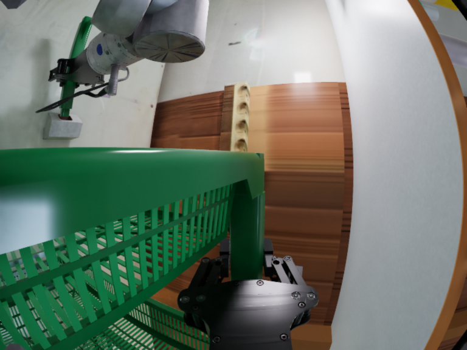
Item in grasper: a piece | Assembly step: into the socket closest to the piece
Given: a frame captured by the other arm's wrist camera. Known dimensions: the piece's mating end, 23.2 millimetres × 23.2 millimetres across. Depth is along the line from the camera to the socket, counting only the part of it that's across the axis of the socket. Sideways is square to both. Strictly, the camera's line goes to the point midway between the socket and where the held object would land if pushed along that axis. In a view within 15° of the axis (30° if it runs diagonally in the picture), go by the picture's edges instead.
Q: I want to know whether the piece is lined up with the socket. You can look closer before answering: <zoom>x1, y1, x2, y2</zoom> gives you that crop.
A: <zoom>10, 50, 110, 150</zoom>
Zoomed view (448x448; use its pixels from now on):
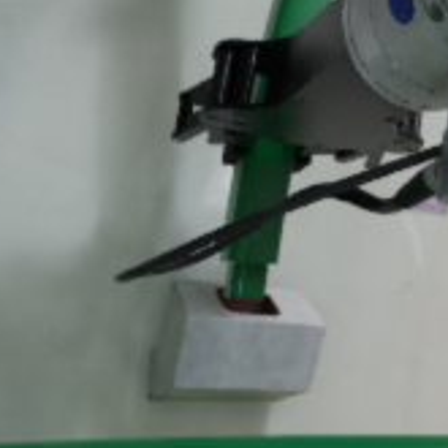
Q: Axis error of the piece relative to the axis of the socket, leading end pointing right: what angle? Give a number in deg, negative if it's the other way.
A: 9
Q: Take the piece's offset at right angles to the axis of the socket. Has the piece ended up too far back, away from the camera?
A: No
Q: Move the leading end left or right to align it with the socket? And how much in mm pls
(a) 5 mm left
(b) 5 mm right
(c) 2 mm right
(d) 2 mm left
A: c
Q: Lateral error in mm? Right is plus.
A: -2 mm
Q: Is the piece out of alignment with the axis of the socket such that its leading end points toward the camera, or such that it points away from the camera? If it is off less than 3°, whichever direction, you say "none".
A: toward
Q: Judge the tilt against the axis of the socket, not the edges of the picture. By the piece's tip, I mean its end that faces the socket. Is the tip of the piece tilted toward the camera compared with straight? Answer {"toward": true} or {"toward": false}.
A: {"toward": true}
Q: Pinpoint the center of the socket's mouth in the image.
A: (247, 301)
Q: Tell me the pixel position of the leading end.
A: (243, 298)
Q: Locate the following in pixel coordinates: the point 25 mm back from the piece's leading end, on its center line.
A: (251, 235)
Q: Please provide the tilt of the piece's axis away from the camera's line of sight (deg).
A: 89
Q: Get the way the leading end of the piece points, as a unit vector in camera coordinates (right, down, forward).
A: [-0.18, 0.96, 0.21]
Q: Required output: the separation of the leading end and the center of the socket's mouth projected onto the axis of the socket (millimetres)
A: 5
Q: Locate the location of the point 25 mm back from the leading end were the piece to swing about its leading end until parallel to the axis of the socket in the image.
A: (260, 239)
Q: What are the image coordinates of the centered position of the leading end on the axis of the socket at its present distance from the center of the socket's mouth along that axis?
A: (250, 290)
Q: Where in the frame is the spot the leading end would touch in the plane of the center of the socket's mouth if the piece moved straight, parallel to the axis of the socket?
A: (240, 309)
